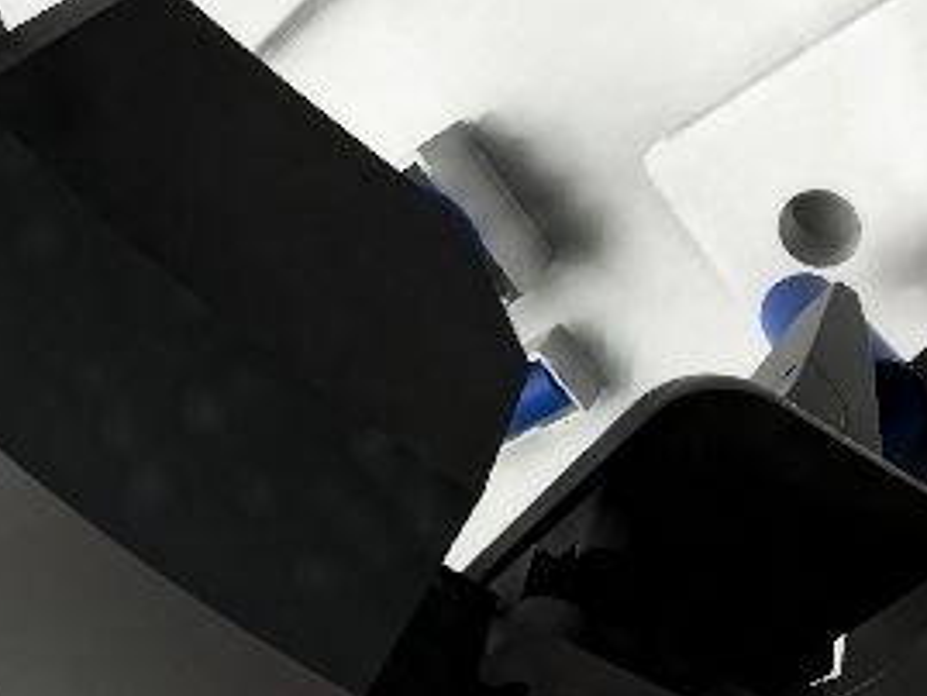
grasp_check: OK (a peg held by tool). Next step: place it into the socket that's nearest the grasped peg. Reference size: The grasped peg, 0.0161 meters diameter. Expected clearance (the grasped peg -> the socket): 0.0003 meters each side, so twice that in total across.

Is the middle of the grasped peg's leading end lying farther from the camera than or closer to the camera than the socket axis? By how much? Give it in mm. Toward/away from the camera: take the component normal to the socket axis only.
Farther, 9.2 mm
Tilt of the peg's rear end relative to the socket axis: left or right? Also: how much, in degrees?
Right, 17 deg
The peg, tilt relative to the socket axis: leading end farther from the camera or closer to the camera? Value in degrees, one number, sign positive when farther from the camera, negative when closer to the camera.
17
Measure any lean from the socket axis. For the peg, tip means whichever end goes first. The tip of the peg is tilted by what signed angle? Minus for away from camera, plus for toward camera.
-17°
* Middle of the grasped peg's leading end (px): (801, 313)
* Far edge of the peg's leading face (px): (791, 354)
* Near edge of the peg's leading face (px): (812, 272)
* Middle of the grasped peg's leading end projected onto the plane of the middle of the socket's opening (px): (816, 271)
